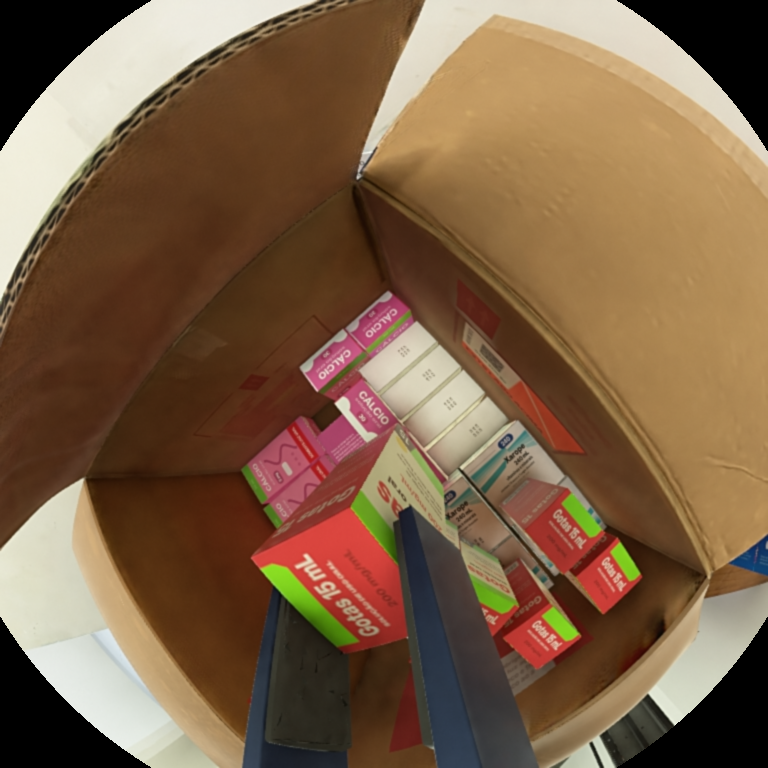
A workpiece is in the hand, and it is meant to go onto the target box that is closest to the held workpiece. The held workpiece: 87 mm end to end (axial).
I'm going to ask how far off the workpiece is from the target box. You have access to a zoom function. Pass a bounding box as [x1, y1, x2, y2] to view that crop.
[250, 360, 560, 670]
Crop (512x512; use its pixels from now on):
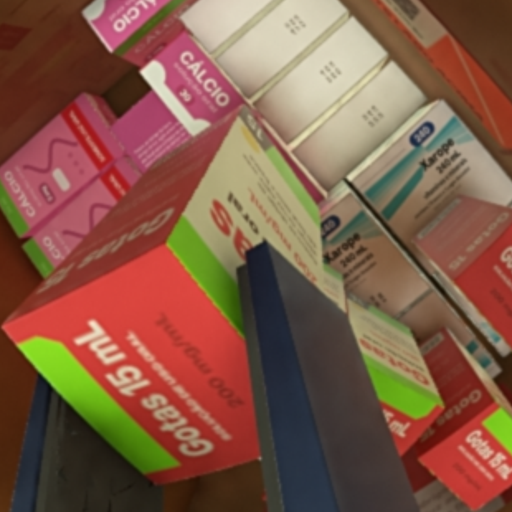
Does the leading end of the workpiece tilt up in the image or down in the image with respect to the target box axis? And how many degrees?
up, 17 deg
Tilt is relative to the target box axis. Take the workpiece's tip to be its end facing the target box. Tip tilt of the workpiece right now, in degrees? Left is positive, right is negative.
+2°
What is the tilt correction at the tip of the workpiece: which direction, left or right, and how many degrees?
Right, 2°
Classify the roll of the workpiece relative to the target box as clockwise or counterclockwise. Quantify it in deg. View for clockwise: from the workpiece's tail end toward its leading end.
clockwise, 7 deg
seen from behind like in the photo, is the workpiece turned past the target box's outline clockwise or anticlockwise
clockwise
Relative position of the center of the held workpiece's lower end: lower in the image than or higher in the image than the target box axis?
higher
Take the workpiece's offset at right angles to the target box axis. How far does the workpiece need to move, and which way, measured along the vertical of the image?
3.0 mm toward the bottom
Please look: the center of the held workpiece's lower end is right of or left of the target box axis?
right
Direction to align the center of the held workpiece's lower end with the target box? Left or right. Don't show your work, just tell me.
left
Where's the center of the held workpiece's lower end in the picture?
(236, 186)
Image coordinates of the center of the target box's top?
(266, 178)
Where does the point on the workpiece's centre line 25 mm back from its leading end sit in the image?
(224, 221)
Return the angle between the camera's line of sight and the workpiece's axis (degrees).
22 deg
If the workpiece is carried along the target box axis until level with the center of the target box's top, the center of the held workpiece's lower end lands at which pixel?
(275, 173)
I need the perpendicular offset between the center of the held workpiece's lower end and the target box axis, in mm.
5.6 mm
